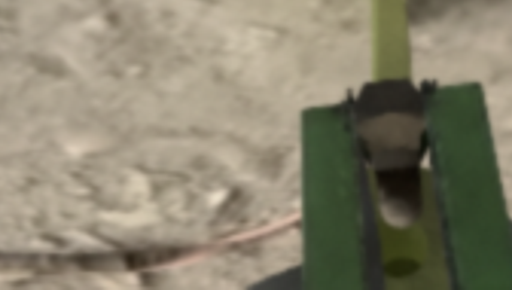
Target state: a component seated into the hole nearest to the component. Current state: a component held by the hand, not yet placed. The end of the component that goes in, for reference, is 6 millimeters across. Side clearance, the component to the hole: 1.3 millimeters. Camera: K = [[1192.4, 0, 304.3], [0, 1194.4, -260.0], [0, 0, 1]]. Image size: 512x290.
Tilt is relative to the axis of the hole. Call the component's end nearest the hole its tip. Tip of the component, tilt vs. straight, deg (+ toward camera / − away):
3°
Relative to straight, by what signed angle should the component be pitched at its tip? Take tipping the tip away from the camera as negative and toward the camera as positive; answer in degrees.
-3°
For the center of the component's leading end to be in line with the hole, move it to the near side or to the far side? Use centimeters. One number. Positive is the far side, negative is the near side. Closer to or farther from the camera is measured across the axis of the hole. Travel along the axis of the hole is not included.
-0.41
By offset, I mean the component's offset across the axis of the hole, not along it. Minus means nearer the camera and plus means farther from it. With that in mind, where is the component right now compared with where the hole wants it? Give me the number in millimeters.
+4.1 mm
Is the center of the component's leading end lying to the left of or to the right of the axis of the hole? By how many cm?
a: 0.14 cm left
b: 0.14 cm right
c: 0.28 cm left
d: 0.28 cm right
b
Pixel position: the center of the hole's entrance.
[397, 246]
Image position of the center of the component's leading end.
[401, 208]
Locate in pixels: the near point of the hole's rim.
[401, 277]
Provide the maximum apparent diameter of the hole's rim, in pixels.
63
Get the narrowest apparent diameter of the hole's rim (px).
61
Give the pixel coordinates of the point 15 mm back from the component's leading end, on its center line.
[395, 153]
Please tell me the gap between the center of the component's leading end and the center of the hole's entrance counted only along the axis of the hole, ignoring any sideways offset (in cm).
0.25
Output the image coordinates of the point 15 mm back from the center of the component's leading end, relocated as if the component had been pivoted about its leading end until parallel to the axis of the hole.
[395, 159]
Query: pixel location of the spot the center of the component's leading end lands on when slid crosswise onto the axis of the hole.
[395, 238]
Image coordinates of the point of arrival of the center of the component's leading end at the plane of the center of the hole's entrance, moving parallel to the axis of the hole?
[402, 216]
